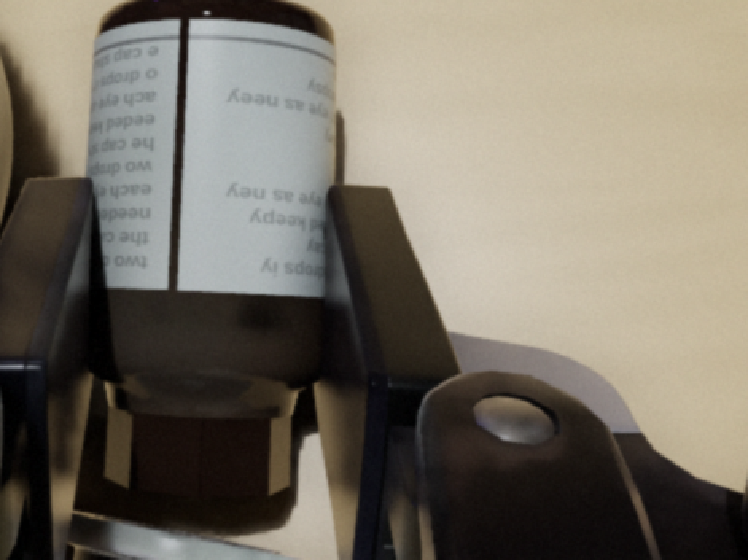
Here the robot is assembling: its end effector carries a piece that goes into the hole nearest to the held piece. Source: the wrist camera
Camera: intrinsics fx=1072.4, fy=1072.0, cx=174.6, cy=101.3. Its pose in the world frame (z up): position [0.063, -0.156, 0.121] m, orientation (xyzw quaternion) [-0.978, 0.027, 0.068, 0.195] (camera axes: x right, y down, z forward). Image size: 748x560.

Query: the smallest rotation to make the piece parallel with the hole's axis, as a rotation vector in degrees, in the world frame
[-11, 2, -6]
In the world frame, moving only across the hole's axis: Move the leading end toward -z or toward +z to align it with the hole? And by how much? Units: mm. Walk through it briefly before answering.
Move to the right ≈ -0.2 mm, along [0.97, -0.21, -0.13]
Move further from the camera ≈ -4.0 mm, along [-0.13, 0.02, -0.99]
z: -0.2 × -0.13 + -4.0 × -0.99 = 4.0 mm
Final answer: +z, 4.0 mm
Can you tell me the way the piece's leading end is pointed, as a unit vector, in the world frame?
[-0.10, -0.98, -0.19]
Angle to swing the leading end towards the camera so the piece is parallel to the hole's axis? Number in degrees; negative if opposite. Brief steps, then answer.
If it were straight, the piece would be seen about 92° from end-on
It's seen about 82° from end-on
Its back end leans 92 - 82 = 10° nearer to the camera, so its leading end points further from the camera
Final answer: 10
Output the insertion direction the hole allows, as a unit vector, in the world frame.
[-0.21, -0.98, 0.01]
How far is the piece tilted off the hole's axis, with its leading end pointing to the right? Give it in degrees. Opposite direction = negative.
8
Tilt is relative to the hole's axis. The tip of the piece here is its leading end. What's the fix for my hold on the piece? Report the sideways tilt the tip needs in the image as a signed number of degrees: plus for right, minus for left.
-8°
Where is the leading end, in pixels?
(196, 481)
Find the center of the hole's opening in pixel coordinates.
(186, 534)
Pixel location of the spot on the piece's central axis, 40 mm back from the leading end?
(212, 86)
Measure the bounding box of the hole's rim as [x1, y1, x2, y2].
[88, 514, 285, 554]
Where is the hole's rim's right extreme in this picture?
(285, 554)
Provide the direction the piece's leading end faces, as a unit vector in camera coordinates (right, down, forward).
[-0.05, 0.98, -0.19]
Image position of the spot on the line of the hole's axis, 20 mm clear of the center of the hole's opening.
(222, 323)
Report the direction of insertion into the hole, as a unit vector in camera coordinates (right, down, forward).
[-0.18, 0.92, -0.36]
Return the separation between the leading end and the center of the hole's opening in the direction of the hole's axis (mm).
4.9 mm
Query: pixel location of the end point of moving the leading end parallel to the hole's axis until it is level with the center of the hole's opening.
(188, 534)
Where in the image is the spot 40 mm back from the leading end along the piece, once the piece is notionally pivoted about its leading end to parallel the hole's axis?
(259, 110)
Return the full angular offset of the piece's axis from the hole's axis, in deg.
13°
